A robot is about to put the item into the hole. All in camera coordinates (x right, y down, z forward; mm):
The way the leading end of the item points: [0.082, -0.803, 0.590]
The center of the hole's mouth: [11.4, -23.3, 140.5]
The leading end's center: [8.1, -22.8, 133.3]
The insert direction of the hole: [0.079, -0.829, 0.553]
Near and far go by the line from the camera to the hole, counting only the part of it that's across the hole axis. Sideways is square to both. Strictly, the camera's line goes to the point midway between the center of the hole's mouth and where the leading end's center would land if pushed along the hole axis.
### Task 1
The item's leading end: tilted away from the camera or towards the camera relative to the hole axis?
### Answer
away
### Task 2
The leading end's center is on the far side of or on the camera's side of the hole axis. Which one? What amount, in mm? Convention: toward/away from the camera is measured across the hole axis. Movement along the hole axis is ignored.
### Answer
camera's side, 5.8 mm
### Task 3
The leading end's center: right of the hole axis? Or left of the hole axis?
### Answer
left
